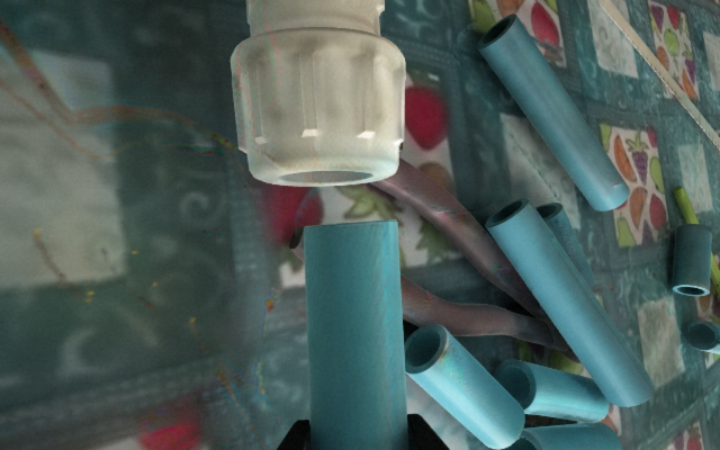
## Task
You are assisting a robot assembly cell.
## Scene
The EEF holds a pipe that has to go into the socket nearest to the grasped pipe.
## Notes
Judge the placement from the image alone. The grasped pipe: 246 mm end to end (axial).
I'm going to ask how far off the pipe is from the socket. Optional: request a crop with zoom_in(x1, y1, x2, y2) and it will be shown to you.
zoom_in(170, 40, 540, 410)
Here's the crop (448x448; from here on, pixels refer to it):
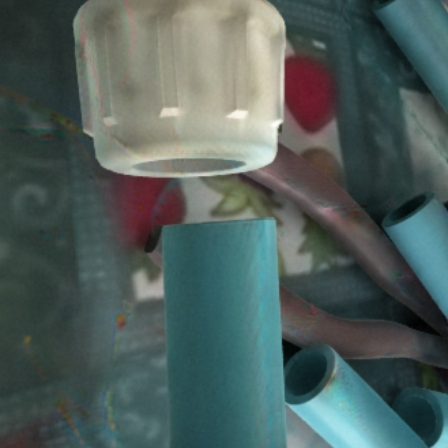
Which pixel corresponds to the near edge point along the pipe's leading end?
(220, 215)
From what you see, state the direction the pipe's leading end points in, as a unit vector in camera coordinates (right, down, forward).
[-0.04, -1.00, 0.05]
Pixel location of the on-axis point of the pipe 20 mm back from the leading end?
(223, 329)
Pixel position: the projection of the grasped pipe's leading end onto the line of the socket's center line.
(190, 222)
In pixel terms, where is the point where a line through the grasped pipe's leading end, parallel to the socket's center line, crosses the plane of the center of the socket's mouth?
(216, 160)
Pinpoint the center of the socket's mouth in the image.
(188, 166)
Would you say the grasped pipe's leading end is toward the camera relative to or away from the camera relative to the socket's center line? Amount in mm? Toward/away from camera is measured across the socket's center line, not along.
7.3 mm toward
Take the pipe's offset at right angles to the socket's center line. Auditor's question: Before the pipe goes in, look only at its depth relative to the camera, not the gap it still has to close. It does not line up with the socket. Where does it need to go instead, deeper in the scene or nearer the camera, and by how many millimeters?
Deeper in the scene, 7.3 mm
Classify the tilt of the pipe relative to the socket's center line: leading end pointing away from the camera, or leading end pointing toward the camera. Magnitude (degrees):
1 deg away
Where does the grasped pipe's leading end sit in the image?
(218, 219)
